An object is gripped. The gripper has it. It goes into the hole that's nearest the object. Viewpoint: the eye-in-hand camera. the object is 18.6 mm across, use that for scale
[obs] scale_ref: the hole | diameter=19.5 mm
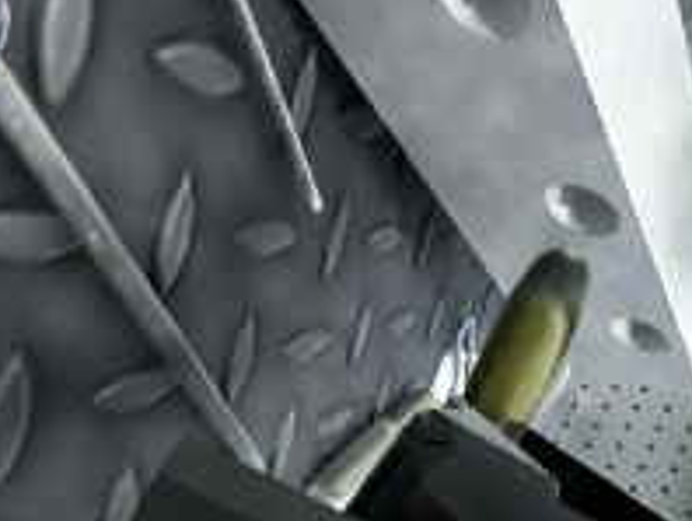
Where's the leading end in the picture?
(568, 258)

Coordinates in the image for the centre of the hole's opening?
(582, 211)

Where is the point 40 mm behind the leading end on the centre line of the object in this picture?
(501, 397)

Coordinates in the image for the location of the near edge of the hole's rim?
(592, 190)

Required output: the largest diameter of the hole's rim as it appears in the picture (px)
81 px

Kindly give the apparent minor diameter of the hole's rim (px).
43 px

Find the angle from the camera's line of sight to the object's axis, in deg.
61°

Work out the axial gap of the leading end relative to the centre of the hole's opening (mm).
9.7 mm

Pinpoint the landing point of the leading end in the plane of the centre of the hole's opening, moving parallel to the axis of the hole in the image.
(583, 226)

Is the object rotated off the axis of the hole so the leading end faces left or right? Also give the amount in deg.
0°

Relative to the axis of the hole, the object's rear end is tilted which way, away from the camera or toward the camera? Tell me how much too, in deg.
toward, 2°

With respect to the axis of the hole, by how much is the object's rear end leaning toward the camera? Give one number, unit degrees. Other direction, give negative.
2

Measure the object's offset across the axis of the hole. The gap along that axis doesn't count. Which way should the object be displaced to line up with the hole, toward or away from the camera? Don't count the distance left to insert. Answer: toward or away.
toward

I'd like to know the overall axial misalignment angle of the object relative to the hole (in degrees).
2°
